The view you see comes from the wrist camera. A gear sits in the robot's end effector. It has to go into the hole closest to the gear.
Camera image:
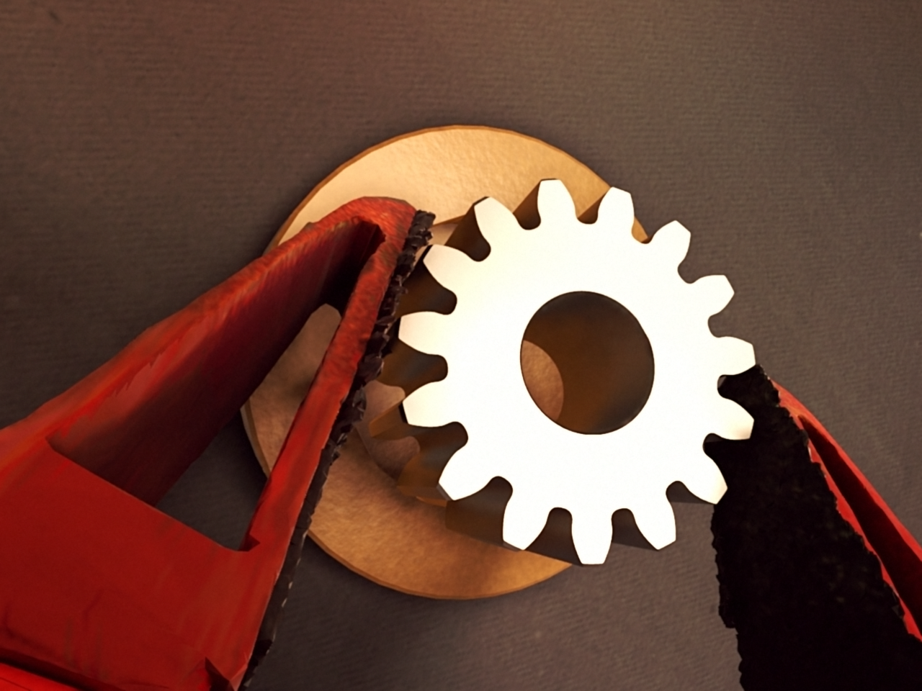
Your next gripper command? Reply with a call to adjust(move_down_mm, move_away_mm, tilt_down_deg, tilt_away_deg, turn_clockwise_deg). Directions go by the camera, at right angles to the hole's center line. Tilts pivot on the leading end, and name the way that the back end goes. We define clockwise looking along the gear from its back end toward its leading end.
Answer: adjust(-3.7, 1.3, 11, 8, 0)
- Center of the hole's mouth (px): x=489, y=363
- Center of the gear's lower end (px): x=512, y=390
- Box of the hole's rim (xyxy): [342, 213, 613, 512]
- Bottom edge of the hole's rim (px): x=470, y=512
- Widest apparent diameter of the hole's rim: 299 px
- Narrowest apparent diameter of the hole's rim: 271 px
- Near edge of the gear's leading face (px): x=364, y=376
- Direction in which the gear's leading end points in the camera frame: [-0.25, 0.19, 0.95]
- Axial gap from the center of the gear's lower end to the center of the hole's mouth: 12.2 mm
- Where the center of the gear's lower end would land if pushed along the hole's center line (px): x=479, y=385
